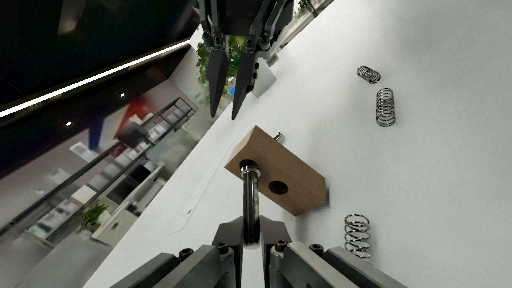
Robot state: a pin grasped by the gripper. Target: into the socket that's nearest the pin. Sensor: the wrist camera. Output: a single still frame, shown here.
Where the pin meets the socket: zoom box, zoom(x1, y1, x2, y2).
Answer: zoom(160, 130, 290, 260)
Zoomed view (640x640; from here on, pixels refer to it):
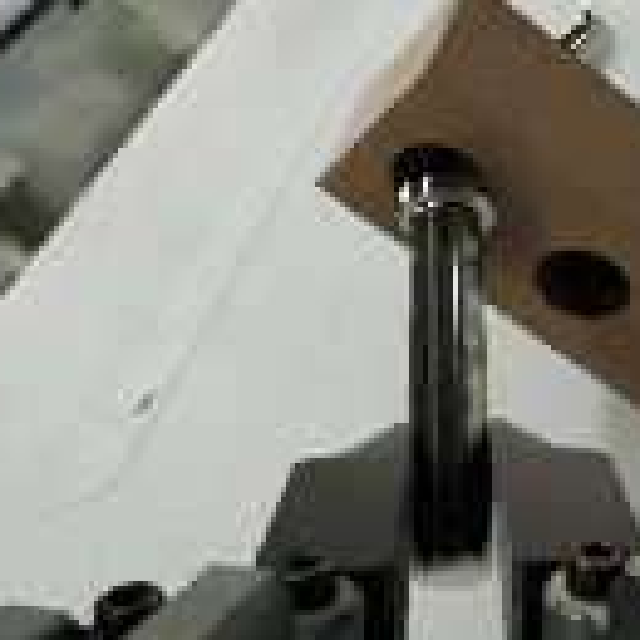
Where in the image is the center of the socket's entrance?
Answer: [439, 183]
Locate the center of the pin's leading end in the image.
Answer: [444, 200]
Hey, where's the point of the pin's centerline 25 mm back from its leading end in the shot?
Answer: [447, 339]
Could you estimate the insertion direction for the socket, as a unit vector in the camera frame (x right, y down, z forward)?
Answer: [0.24, -0.59, 0.77]
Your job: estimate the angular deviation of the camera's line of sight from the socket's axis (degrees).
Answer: 46
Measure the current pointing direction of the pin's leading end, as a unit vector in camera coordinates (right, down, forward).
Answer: [-0.03, -0.75, 0.66]
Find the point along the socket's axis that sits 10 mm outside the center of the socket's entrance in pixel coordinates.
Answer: [422, 224]
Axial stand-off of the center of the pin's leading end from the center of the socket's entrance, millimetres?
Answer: 4.3 mm
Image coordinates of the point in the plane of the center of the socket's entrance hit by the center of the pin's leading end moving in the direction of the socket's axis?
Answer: [451, 183]
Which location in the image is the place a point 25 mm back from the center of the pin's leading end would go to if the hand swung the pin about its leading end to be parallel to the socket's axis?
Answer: [400, 316]
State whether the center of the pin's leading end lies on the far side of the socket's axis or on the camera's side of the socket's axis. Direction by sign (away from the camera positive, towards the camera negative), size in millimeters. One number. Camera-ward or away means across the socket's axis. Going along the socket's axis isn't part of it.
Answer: -1.1
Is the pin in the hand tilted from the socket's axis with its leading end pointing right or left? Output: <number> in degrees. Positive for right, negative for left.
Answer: -18
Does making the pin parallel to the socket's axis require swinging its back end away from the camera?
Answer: no
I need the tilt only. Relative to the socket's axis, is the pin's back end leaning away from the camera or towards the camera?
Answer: away
